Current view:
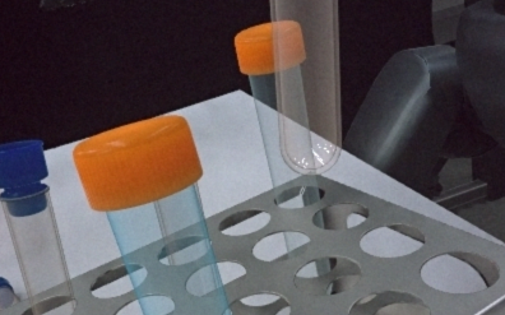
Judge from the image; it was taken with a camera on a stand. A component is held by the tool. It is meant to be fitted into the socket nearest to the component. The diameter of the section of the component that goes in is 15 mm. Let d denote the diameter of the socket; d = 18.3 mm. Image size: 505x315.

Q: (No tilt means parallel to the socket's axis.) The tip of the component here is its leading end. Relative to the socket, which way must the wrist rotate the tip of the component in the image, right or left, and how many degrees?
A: Right, 6 degrees

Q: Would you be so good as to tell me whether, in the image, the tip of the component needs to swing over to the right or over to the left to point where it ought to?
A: It needs to swing 6° over to the right.

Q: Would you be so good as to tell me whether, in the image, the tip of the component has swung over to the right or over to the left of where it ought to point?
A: It has swung 6° over to the left.

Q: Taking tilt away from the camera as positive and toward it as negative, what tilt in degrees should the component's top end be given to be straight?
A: -5°
